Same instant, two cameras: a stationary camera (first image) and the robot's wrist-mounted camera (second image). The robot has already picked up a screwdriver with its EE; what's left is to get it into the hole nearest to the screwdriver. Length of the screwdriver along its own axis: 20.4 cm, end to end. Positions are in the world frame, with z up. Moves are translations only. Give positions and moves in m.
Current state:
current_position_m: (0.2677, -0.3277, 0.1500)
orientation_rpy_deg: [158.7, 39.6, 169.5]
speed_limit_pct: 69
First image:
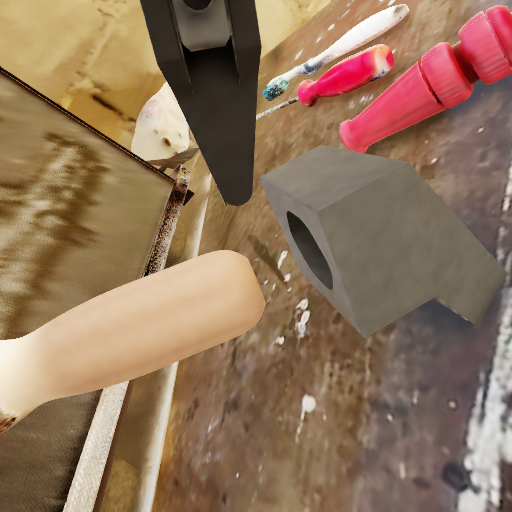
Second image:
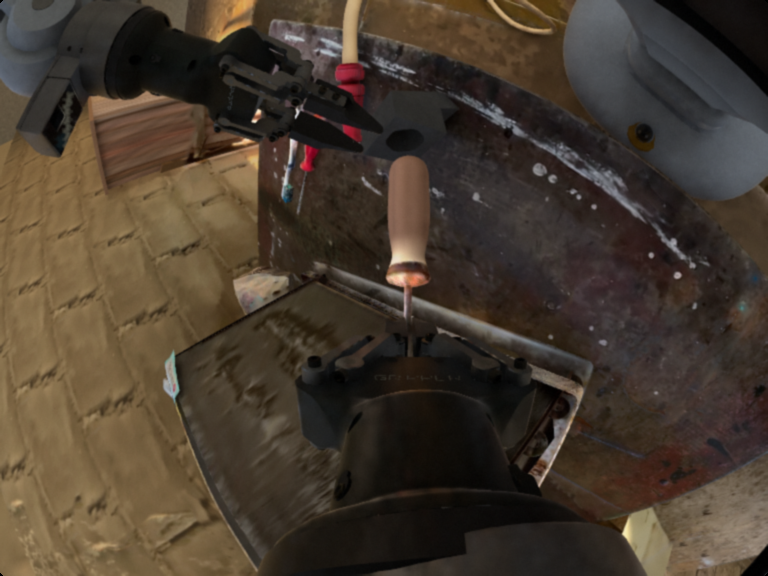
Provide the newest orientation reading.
[158.7, 39.6, 169.5]
